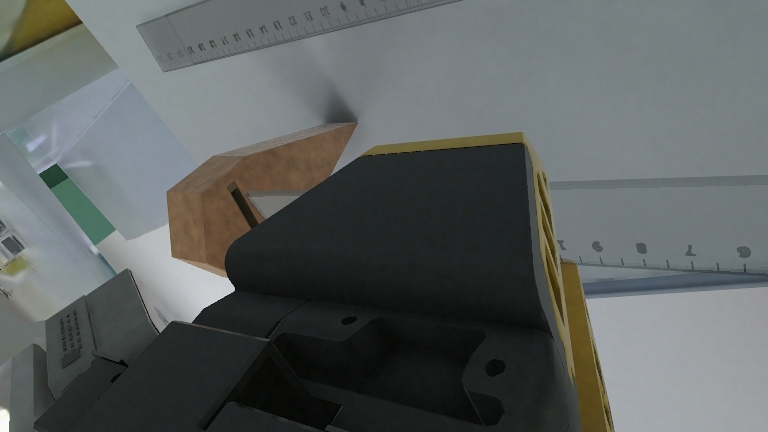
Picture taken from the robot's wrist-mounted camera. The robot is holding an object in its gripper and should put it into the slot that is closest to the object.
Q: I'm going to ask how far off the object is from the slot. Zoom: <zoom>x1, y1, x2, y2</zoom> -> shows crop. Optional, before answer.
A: <zoom>190, 140, 320, 270</zoom>
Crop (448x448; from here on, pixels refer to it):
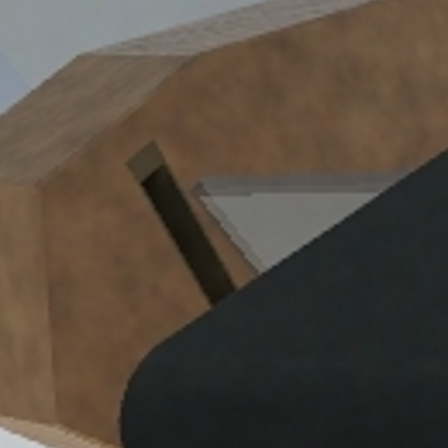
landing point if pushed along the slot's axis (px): [167, 267]
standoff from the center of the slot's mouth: 16.4 mm

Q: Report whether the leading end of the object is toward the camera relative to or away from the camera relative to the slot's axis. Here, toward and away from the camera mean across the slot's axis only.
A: toward

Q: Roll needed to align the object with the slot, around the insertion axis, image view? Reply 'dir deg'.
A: cw 7.8

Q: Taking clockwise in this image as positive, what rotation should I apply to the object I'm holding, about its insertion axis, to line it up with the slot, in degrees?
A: +7.8°
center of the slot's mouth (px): [213, 279]
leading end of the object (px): [265, 278]
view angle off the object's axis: 40.9 degrees
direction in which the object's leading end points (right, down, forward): [-0.79, -0.01, 0.61]
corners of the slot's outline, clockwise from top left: [140, 182], [163, 162], [281, 368], [260, 389]
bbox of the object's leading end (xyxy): [186, 176, 338, 372]
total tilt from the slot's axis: 3.6 degrees
